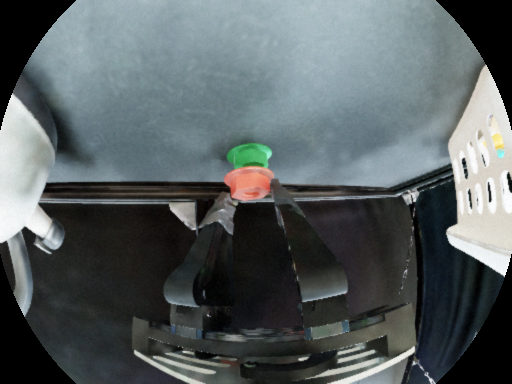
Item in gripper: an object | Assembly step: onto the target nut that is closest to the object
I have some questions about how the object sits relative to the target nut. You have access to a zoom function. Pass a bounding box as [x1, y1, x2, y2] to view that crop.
[190, 120, 290, 220]
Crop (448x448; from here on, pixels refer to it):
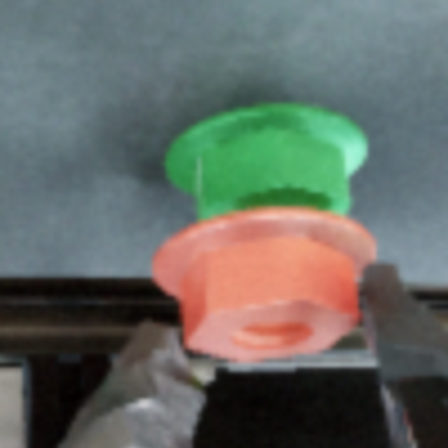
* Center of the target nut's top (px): (273, 222)
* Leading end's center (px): (263, 257)
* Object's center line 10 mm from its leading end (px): (269, 318)
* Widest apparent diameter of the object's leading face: 222 px
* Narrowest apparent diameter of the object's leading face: 93 px
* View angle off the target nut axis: 68°
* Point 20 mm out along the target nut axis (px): (286, 339)
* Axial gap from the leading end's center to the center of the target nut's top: 8.3 mm
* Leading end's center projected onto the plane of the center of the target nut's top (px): (258, 208)
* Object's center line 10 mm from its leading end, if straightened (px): (270, 319)
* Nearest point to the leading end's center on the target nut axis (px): (278, 269)
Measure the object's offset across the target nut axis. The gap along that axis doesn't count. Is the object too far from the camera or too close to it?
Too close to the camera, by 6.5 mm.
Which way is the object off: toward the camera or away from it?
Toward the camera, 6.5 mm.
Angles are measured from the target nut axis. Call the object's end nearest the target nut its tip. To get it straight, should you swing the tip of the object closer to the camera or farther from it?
closer
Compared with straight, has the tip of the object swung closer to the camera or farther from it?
farther
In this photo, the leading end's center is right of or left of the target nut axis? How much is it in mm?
Left, 2.1 mm
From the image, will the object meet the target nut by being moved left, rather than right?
No
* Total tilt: 5°
